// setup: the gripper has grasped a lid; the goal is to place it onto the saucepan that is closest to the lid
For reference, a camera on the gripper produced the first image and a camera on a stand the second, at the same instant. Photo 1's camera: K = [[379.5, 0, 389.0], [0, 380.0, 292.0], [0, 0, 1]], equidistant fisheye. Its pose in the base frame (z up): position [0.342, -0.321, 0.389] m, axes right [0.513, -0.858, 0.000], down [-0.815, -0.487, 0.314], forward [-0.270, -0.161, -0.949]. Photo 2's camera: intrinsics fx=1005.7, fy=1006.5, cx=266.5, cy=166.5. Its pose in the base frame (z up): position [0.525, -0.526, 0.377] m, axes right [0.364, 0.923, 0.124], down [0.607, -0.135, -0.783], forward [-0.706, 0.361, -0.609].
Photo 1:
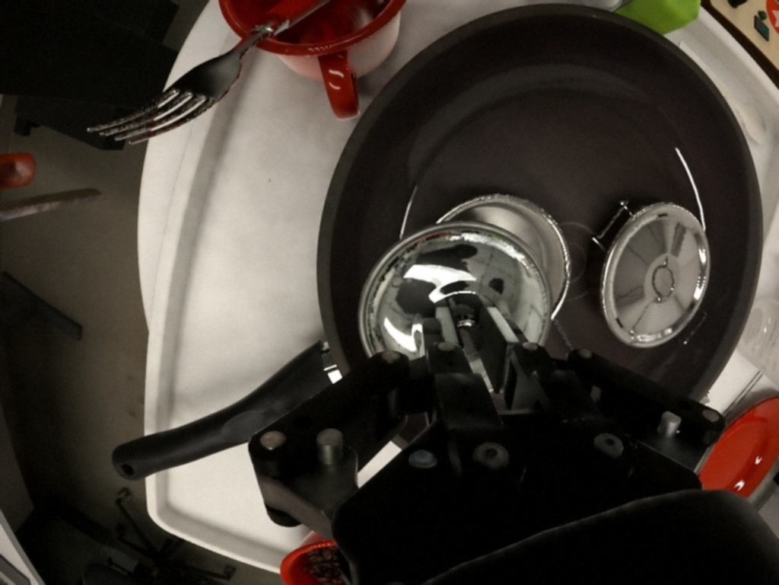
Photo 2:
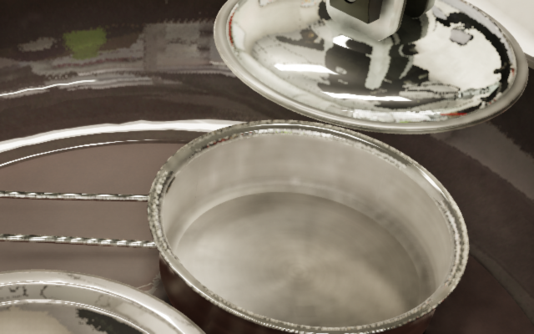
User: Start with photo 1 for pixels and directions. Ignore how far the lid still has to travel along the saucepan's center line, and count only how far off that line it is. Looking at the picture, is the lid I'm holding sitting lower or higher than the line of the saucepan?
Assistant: lower
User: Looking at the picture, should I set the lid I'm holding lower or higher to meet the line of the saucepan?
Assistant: higher
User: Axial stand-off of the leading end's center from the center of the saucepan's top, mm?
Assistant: 44 mm
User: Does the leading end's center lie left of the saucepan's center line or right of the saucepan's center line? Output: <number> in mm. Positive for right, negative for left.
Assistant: -30
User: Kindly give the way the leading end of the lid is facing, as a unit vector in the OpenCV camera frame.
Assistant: [0.00, -0.35, 0.94]
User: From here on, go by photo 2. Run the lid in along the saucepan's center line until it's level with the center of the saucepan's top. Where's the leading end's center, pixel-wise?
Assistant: (345, 161)
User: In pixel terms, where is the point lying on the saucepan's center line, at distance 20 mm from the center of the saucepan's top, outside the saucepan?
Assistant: (319, 162)
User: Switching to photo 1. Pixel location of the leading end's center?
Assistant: (458, 318)
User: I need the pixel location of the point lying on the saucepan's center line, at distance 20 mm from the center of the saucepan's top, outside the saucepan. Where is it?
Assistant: (506, 289)
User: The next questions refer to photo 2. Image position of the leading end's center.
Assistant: (370, 47)
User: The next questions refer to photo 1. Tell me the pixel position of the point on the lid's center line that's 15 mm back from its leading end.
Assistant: (464, 332)
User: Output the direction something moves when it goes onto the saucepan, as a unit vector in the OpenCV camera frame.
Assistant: [0.00, -0.31, 0.95]
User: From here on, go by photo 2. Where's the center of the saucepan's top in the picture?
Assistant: (309, 214)
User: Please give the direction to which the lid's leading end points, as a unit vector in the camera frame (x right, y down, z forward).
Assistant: [-0.10, 0.80, 0.59]
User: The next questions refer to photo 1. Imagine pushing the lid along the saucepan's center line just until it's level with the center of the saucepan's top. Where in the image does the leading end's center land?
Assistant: (445, 290)
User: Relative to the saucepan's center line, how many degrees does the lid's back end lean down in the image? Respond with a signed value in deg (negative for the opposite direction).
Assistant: 2
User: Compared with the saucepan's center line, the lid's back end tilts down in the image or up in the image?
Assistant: down
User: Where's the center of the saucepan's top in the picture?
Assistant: (496, 278)
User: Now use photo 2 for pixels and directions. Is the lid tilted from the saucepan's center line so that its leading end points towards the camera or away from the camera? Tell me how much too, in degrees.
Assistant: 1° towards
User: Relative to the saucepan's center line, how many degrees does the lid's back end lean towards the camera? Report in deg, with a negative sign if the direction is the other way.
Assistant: -1
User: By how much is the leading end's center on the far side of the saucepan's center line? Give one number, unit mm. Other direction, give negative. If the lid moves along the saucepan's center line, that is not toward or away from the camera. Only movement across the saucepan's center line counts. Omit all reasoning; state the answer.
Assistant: 30
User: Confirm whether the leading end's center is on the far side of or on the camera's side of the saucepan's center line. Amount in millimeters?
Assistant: 30 mm to the far side
